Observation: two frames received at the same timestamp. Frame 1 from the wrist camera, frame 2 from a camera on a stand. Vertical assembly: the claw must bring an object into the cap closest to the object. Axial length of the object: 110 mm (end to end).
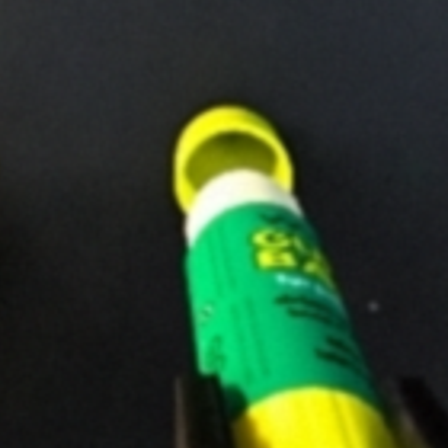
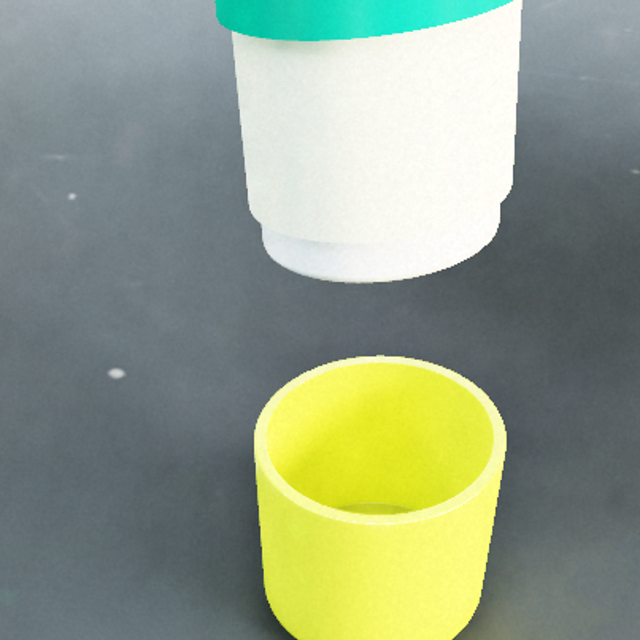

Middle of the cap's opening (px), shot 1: (233, 180)
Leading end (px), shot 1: (242, 217)
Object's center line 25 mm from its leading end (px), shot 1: (254, 265)
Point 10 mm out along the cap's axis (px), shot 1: (235, 189)
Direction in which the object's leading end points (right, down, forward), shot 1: [-0.04, -0.51, 0.86]
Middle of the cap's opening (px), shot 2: (378, 434)
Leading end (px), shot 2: (378, 233)
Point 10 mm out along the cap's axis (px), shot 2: (381, 370)
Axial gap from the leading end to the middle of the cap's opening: 26 mm
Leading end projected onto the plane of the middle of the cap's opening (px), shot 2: (371, 419)
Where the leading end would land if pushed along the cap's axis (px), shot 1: (237, 190)
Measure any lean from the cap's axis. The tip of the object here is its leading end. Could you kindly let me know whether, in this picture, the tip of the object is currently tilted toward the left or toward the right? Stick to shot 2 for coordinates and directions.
The tip is tilted toward the right.
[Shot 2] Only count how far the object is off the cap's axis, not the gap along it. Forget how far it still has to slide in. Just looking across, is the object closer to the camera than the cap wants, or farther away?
farther away
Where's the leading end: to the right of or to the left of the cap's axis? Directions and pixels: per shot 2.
Left
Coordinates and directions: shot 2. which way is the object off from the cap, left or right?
left
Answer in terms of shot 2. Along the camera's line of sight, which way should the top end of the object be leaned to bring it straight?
Toward the camera
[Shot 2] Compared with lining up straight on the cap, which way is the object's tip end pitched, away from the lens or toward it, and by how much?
Toward the lens, 10°
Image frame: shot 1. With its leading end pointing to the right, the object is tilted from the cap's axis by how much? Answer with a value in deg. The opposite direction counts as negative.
-4
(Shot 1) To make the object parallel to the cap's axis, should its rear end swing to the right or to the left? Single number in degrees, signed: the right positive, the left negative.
-4
